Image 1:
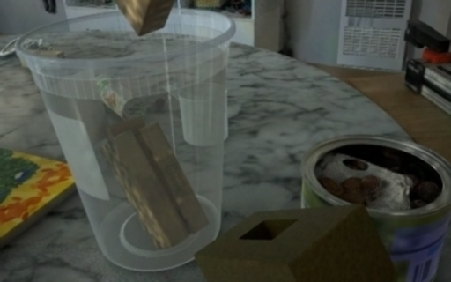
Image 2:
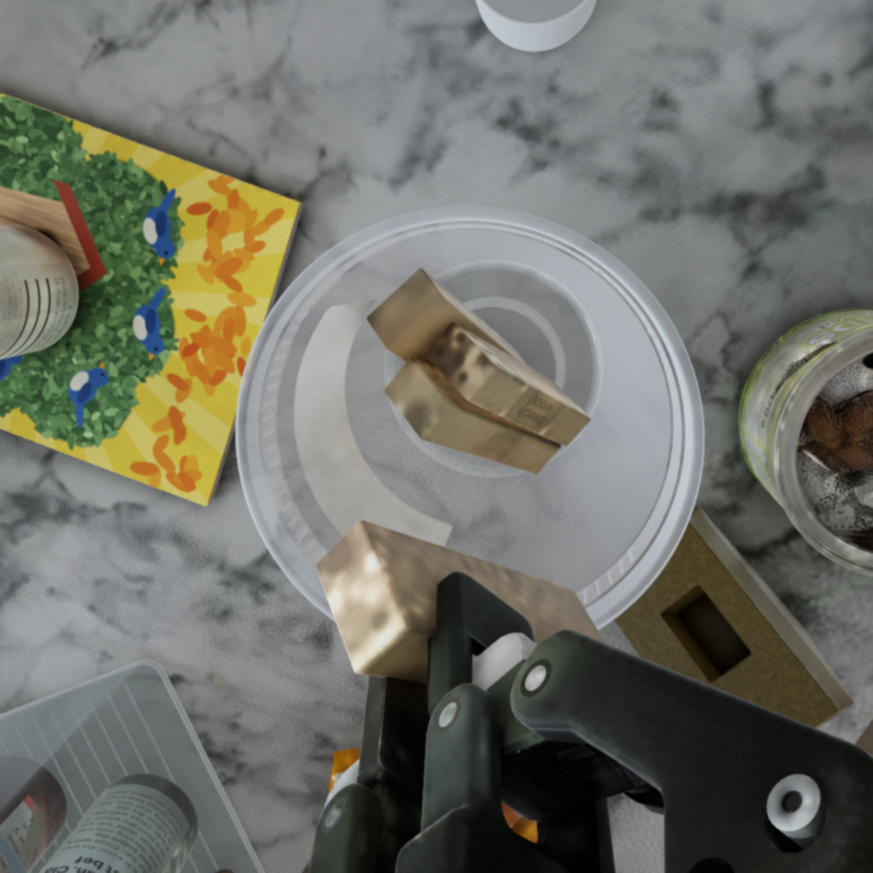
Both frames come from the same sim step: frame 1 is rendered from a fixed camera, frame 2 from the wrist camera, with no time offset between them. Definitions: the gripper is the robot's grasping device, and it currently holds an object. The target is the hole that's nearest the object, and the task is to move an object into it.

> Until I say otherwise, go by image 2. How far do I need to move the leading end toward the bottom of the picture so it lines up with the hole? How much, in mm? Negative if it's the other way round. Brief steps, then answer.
Leading end at (576, 648), hole at (704, 633)
Gap along the axis ≈ 104.9 mm
Pushed straight in, it lands at (704, 640)
Its miss has a component of 7.7 px toward the bottom of the picture
Scale that way ≈ 3.09 px/mm
Offset = 7.7 / 3.09 = 2.5 mm
Final answer: -2.5
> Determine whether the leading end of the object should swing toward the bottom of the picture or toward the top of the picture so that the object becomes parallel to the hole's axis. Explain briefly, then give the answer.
Leading end at (576, 648)
50 mm back along its center line: (441, 614)
If it were straight, that would be at (472, 653)
The difference has a component of 41.0 px toward the top of the picture
At about 5.22 px/mm, that's 41.0 / 5.22 = 7.9 mm
Its rear end leans asin(7.9 / 50) = 9° that way, so its leading end points toward the bottom of the picture
Final answer: Up
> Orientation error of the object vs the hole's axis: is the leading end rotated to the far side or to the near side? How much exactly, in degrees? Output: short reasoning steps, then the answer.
Leading end at (576, 648)
50 mm back along its center line: (441, 614)
If it were straight, that would be at (472, 653)
The difference has a component of 31.8 px to the far side
At about 4.39 px/mm, that's 31.8 / 4.39 = 7.2 mm
Its rear end leans asin(7.2 / 50) = 8° that way, so its leading end points to the near side
Final answer: Near side, 8 degrees
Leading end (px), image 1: (158, 15)
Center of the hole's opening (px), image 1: (267, 229)
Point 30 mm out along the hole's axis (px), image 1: (237, 169)
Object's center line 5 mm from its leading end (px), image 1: (151, 6)
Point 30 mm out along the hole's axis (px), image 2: (676, 634)
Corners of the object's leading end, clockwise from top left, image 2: (532, 623), (574, 588), (625, 674), (579, 711)
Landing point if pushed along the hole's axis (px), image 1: (267, 231)
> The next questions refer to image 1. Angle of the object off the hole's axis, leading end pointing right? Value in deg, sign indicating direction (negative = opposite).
8
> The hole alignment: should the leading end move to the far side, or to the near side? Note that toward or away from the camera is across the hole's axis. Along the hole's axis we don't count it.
Far side
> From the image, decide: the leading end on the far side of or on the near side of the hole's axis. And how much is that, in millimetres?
Near side, 2.5 mm
